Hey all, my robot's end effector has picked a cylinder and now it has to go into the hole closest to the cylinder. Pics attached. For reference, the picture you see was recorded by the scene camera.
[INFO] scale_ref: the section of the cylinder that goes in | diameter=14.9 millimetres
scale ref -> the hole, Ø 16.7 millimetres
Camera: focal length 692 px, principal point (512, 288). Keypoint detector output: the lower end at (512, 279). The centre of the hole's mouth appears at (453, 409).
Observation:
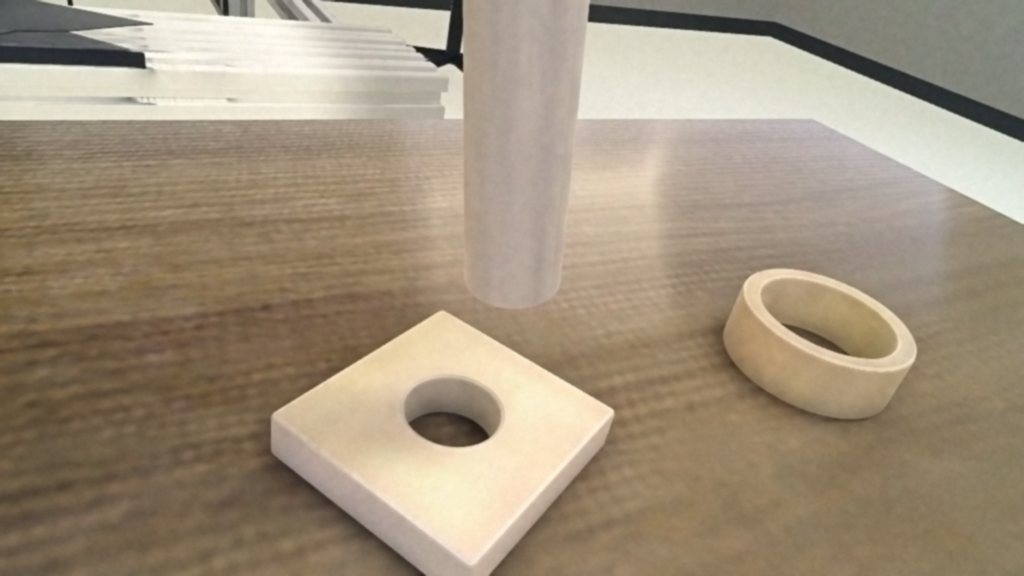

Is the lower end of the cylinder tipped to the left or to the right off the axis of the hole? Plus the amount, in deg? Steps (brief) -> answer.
Lower end at (512, 279)
30 mm back along its center line: (522, 93)
If it were straight, that would be at (553, 90)
The difference has a component of 30.0 px to the left
At about 7.69 px/mm, that's 30.0 / 7.69 = 3.9 mm
Its top leans asin(3.9 / 30) = 7° that way, so its lower end points to the right
So: Right, 7 deg
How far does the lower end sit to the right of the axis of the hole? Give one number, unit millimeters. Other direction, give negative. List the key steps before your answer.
Lower end at (512, 279), hole at (453, 409)
Gap along the axis ≈ 29.0 mm
Pushed straight in, it lands at (482, 415)
Its miss has a component of 30.0 px to the right
Scale that way ≈ 5.64 px/mm
Offset = 30.0 / 5.64 = 5.3 mm
So: 5.3
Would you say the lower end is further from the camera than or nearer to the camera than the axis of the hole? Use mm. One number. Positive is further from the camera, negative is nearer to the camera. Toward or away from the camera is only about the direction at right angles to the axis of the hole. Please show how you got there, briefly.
Lower end at (512, 279), hole at (453, 409)
Gap along the axis ≈ 29.0 mm
Pushed straight in, it lands at (482, 415)
Its miss has a component of 0.9 px nearer to the camera
Scale that way ≈ 3.92 px/mm
Offset = 0.9 / 3.92 = 0.2 mm
So: -0.2
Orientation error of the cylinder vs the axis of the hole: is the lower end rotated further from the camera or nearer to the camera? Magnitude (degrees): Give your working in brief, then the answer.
If it were straight, the cylinder would be seen about 58° from end-on
It's seen about 53° from end-on
Its top leans 58 - 53 = 5° nearer to the camera, so its lower end points further from the camera
So: Further, 5 deg
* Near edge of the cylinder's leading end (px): (507, 310)
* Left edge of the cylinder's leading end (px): (464, 275)
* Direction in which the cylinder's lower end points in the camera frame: [-0.04, 0.79, 0.61]
